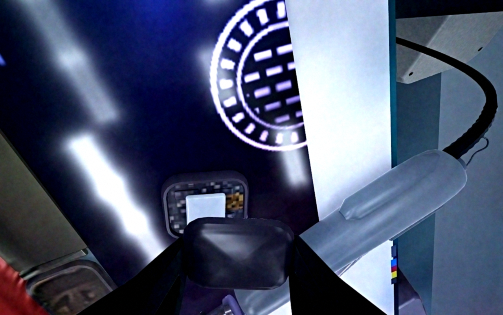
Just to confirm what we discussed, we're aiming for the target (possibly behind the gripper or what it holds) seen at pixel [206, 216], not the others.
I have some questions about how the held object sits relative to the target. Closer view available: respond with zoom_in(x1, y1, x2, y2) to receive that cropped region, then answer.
zoom_in(120, 95, 340, 315)
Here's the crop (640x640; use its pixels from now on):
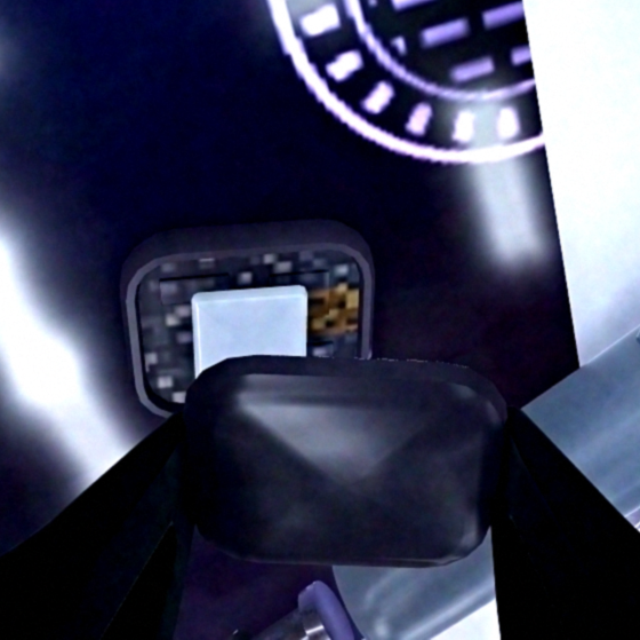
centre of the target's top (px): (251, 354)
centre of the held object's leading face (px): (344, 459)
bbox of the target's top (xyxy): [190, 292, 309, 413]
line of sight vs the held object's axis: 46°
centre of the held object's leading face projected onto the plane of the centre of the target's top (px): (307, 314)
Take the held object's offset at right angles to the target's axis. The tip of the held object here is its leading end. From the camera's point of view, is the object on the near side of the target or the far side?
The near side.
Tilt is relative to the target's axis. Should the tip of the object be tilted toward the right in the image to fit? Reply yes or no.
no
